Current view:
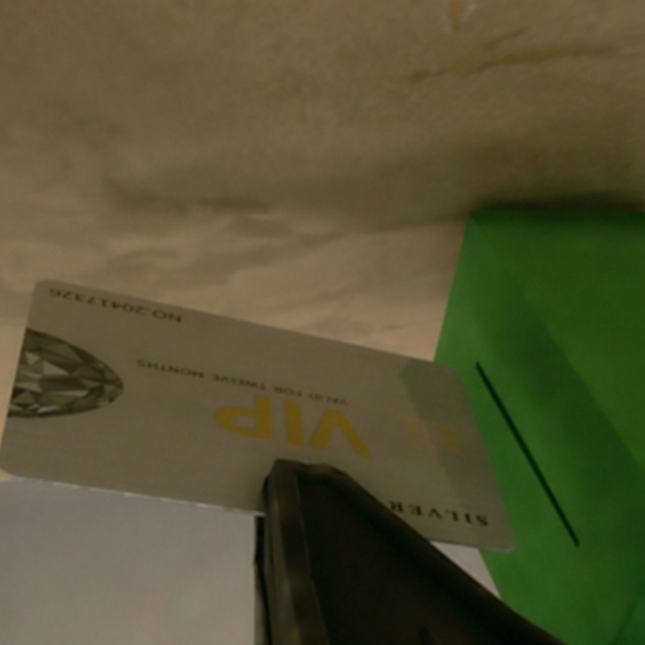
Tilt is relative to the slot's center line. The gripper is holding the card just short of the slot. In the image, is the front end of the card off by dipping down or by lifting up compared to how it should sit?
down

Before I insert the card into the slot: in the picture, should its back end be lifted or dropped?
Dropped

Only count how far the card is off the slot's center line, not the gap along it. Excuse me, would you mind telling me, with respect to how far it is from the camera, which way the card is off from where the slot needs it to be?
Too near the camera

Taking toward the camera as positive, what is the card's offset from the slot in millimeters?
5.5 mm
